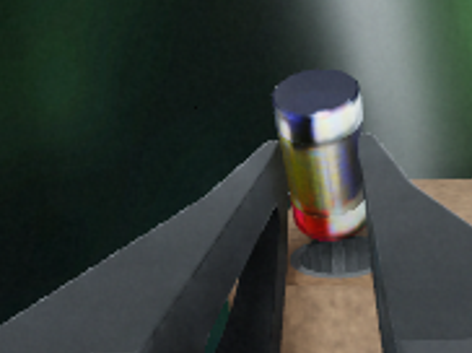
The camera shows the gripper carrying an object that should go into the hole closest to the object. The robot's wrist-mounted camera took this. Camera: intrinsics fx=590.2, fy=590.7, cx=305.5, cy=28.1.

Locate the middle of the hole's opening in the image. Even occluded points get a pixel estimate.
[342, 255]
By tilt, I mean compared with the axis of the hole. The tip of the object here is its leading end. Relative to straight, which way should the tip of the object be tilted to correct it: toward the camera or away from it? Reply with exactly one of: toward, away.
toward
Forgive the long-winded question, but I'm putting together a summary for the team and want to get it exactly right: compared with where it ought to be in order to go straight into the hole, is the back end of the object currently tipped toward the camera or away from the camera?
Toward
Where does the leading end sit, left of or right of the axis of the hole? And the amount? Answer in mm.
left, 1.3 mm
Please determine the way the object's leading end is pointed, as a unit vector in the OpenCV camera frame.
[0.13, 0.90, 0.43]
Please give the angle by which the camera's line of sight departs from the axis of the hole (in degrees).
68°
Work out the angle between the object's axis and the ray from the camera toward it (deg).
47°
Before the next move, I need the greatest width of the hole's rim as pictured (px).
87 px
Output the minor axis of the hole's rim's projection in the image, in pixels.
35 px
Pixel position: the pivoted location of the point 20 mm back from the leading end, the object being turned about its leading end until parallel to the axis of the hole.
[325, 127]
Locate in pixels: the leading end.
[333, 212]
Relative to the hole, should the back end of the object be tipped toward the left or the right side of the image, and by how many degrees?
Toward the right side, 3 degrees
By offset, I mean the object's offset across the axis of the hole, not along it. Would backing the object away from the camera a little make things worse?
Yes
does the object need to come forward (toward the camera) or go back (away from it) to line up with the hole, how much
forward, 5.9 mm
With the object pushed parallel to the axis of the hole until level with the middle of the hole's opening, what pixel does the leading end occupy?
[335, 245]
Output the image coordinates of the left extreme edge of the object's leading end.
[293, 216]
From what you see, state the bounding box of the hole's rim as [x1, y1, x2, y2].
[299, 239, 386, 274]
